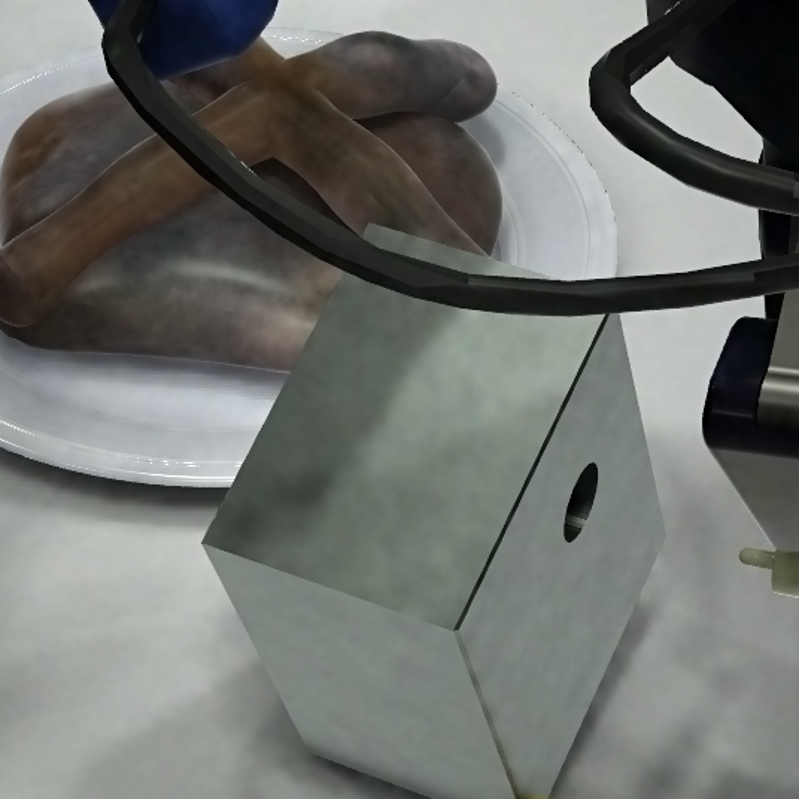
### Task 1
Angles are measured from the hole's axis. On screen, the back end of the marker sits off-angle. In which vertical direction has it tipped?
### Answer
Up
